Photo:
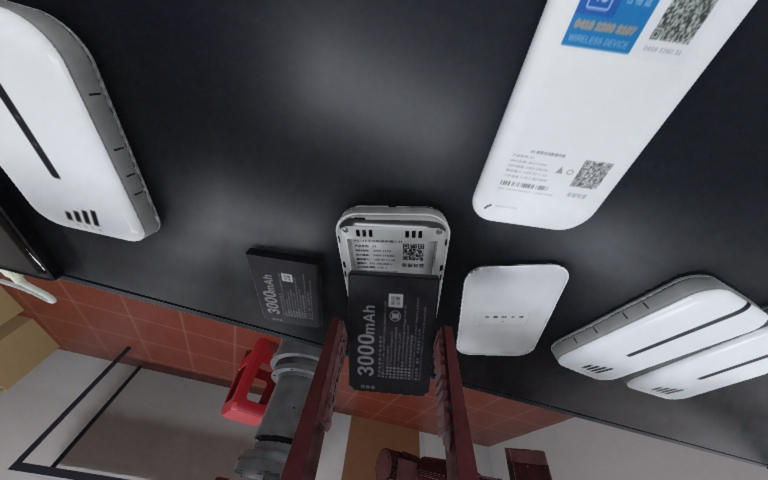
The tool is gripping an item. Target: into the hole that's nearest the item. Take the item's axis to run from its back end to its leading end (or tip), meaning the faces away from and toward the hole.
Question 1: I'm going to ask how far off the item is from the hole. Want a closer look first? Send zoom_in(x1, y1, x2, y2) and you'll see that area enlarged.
zoom_in(310, 160, 560, 410)
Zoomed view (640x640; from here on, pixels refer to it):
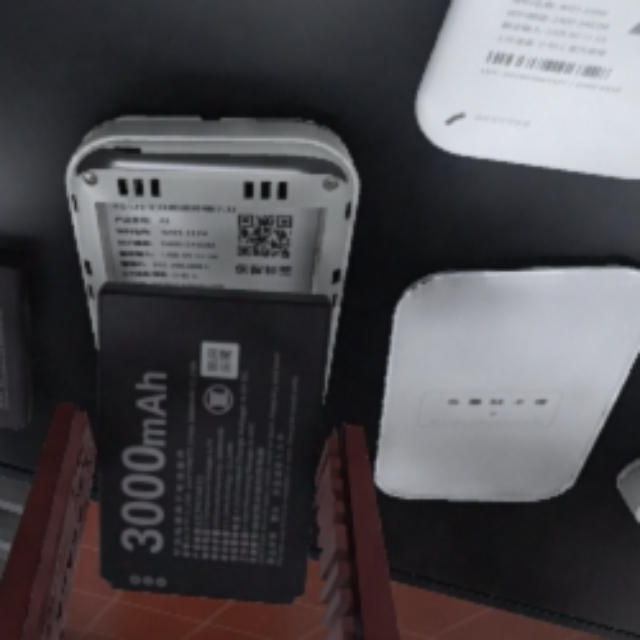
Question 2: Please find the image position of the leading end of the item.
(207, 440)
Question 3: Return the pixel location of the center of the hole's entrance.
(210, 327)
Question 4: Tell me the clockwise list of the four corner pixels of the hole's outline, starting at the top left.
(92, 199), (329, 205), (300, 423), (126, 413)
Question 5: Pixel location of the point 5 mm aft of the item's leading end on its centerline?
(206, 454)
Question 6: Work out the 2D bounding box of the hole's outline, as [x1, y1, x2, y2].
[92, 199, 329, 423]
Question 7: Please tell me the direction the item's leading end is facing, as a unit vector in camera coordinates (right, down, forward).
[0.07, -0.24, 0.97]
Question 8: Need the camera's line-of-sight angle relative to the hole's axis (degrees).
49
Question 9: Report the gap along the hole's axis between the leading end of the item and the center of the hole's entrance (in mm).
24
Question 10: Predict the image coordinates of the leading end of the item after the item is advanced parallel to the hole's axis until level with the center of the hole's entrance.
(213, 356)
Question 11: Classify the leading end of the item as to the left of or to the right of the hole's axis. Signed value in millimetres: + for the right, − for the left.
1
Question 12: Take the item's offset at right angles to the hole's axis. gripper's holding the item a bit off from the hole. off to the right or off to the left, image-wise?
to the right
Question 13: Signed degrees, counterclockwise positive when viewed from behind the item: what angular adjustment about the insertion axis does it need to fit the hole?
+2
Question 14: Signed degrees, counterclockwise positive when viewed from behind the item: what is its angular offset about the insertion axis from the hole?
-2
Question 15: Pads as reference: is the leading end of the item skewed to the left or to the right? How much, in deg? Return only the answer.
1° left
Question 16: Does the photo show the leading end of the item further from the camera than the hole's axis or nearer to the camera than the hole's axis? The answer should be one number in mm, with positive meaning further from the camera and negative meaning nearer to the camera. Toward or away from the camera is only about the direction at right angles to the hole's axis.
11
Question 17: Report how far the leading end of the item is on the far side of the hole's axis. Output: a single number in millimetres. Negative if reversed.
11
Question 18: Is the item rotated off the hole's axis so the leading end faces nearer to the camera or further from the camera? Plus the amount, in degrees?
23° further
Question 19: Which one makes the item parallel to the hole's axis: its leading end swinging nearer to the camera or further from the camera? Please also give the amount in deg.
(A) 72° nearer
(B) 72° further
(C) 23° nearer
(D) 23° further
C
